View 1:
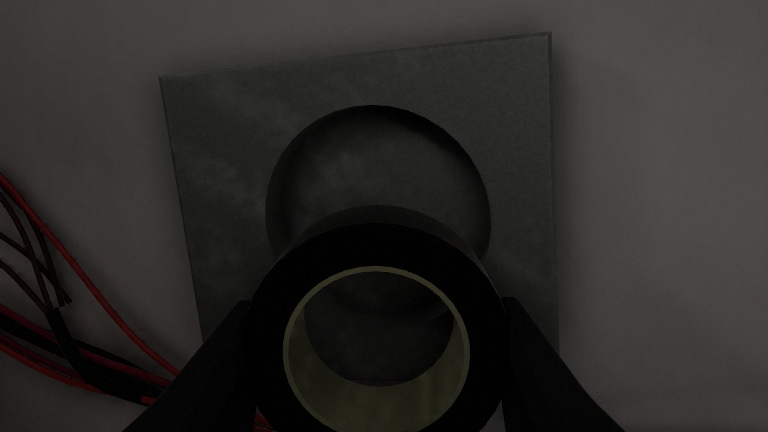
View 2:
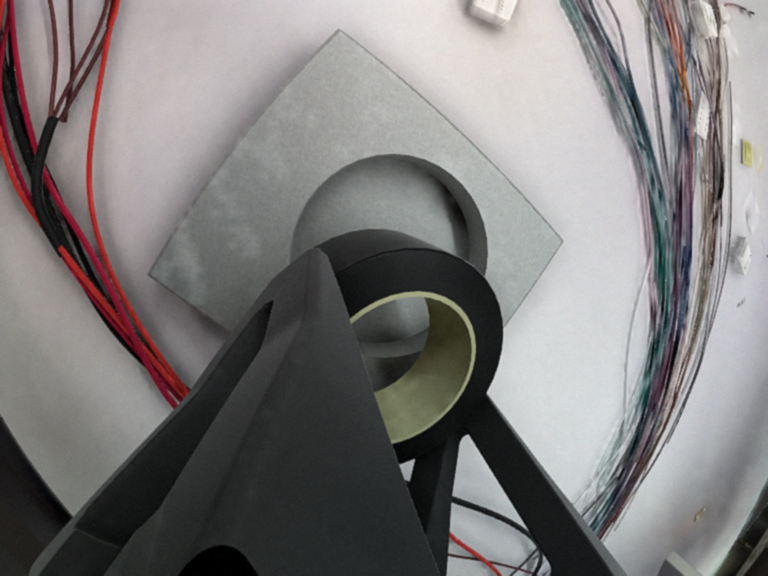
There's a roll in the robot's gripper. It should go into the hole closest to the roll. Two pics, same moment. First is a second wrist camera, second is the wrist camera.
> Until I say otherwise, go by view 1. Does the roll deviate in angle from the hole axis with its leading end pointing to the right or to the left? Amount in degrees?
11.0 deg left
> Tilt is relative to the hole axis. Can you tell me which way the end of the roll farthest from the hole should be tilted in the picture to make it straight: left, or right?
Left
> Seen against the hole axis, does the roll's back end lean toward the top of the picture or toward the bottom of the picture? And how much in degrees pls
1.1 deg up
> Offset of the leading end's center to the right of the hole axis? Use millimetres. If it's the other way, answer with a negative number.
4.3
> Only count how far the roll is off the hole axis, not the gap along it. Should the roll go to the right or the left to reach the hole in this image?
The left
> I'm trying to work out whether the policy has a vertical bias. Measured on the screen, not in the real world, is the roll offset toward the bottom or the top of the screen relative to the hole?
Bottom
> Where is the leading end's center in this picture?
[378, 317]
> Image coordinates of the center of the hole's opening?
[373, 223]
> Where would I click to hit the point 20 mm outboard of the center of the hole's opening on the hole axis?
[353, 242]
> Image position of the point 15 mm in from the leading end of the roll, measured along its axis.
[376, 343]
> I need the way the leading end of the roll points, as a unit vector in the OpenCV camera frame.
[0.02, -0.20, 0.98]
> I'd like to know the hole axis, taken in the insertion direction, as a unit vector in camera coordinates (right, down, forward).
[0.21, -0.21, 0.95]
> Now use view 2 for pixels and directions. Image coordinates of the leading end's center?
[367, 336]
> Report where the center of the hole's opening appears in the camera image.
[396, 259]
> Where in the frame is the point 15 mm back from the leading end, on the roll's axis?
[391, 363]
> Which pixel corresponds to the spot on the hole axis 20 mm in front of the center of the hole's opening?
[419, 271]
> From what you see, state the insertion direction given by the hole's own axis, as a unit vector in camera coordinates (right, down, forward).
[-0.26, -0.21, 0.94]
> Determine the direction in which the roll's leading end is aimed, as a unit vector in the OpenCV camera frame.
[-0.40, -0.32, 0.86]
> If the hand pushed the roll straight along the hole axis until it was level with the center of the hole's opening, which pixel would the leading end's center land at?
[358, 322]
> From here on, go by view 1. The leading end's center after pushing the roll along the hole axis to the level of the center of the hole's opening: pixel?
[388, 299]
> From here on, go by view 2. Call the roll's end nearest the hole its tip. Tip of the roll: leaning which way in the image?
Left
